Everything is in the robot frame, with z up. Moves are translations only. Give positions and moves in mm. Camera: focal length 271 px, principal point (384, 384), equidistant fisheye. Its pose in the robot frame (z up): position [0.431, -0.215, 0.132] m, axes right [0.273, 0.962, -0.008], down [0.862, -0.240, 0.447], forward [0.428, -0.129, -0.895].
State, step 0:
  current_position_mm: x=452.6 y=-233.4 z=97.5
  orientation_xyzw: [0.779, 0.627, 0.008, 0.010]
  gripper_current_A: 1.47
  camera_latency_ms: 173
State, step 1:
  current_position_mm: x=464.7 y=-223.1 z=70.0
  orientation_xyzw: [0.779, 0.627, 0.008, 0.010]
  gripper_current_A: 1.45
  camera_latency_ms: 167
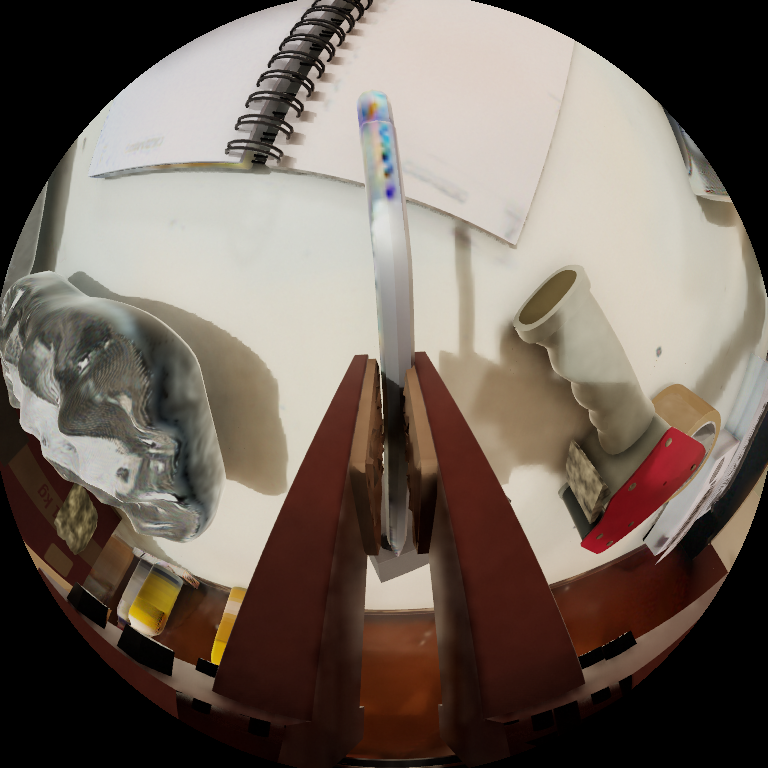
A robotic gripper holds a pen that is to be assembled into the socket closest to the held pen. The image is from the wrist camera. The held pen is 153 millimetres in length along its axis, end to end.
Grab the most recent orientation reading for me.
[0.779, 0.627, 0.008, 0.010]
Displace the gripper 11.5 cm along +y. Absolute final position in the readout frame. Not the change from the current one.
x=464.7 y=-108.1 z=70.0
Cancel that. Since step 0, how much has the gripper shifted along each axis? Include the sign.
x=12.1 y=10.3 z=-27.5
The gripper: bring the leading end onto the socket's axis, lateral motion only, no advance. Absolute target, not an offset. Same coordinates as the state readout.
x=464.1 y=-225.7 z=61.3
